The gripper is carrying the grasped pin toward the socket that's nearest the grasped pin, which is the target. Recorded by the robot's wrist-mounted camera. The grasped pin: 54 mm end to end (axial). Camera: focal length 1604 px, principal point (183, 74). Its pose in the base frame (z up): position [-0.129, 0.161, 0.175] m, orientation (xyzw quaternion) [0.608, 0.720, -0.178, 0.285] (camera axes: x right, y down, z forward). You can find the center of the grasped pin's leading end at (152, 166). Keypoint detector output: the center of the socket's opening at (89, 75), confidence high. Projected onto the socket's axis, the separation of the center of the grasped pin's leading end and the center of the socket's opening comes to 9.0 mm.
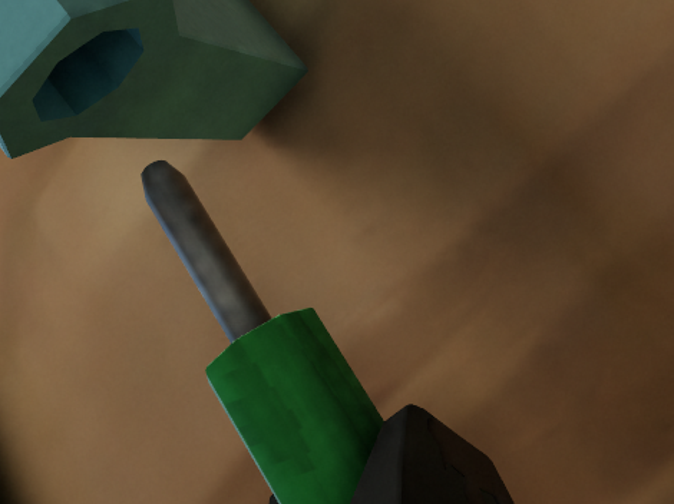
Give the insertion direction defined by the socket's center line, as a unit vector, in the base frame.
[-0.56, -0.83, 0.00]

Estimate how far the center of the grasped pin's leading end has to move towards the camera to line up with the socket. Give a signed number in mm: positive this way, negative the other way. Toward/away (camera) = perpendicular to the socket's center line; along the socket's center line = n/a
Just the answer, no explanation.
9.9

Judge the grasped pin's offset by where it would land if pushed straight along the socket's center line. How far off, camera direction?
9.9 mm too far from the camera.

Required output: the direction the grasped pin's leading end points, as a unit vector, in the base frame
[-0.63, -0.77, -0.07]

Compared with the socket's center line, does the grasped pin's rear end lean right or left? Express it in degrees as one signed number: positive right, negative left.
-7

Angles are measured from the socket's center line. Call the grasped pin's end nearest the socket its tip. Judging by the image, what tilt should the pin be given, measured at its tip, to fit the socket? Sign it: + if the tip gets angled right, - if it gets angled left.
-7°

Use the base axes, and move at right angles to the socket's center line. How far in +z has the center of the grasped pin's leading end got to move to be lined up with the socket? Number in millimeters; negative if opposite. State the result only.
7.5

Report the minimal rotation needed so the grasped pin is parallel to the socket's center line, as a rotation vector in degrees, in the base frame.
[-3, 2, 5]

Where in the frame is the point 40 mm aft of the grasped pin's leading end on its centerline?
(342, 482)

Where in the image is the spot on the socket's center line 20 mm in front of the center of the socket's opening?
(198, 213)

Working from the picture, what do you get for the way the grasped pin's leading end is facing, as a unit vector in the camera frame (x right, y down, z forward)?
[-0.49, -0.78, 0.40]

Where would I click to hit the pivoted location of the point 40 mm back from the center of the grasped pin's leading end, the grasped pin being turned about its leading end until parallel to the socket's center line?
(380, 455)

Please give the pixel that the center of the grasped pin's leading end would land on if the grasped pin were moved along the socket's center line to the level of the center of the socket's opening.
(106, 108)
